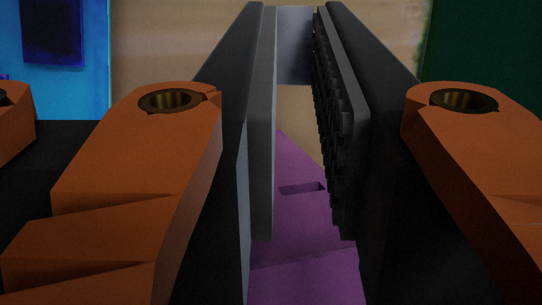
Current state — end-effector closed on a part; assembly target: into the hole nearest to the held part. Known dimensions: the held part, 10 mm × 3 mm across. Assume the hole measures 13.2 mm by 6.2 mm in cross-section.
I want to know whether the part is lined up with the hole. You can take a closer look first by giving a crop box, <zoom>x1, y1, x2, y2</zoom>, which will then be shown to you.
<zoom>180, 0, 440, 260</zoom>
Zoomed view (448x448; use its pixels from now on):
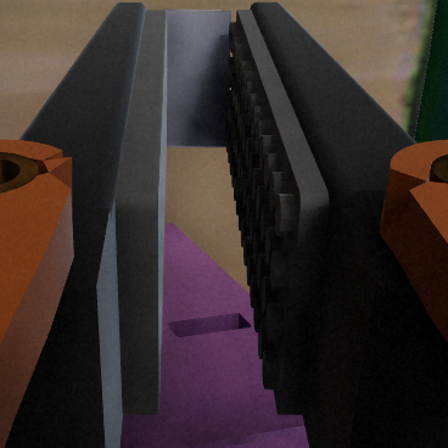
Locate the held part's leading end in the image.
(195, 147)
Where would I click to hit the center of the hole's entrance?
(209, 324)
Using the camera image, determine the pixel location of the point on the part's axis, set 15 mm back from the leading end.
(196, 46)
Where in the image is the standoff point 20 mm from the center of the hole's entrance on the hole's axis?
(209, 210)
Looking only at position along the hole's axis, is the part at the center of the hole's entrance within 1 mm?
no
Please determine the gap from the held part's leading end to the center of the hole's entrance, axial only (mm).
30
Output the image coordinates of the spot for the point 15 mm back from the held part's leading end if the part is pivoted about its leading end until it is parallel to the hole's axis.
(194, 45)
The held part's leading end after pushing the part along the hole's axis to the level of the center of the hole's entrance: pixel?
(195, 328)
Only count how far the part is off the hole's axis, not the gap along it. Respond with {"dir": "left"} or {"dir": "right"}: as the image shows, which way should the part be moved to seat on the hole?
{"dir": "right"}
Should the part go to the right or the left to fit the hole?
It should go to the right.
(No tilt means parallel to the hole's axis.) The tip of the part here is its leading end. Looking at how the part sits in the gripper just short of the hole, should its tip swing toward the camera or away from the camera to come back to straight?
Its tip should swing 10° away from the camera.
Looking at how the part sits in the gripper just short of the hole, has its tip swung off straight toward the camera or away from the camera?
Its tip has swung 10° toward the camera.
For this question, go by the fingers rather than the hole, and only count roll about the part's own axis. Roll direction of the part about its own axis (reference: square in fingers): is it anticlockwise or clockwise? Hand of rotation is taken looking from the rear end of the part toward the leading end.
anticlockwise
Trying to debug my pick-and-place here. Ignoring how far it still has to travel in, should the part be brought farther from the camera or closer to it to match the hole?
Farther
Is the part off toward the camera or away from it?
toward
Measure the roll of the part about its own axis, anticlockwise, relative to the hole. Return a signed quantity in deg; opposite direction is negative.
-10
